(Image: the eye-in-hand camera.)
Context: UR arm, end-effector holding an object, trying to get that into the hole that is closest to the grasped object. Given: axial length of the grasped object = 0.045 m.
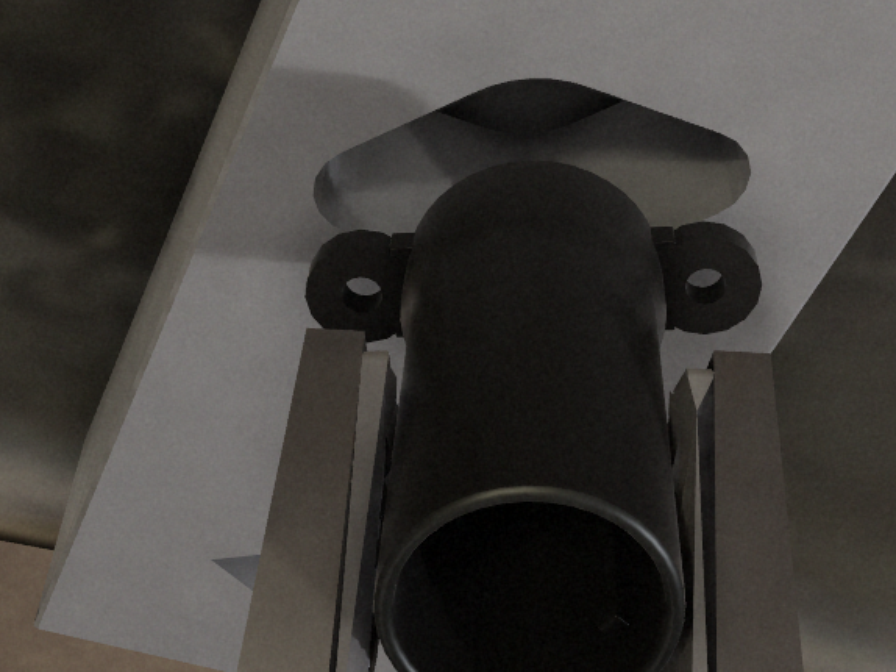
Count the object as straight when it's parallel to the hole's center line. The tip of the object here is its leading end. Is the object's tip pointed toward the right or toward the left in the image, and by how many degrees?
Toward the right, 2°
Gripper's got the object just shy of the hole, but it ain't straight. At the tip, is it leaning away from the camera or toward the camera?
Away
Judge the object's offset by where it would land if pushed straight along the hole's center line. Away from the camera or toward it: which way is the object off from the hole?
toward
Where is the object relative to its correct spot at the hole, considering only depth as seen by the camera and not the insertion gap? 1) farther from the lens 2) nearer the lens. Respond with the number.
2
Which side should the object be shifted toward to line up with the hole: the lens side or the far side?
the far side
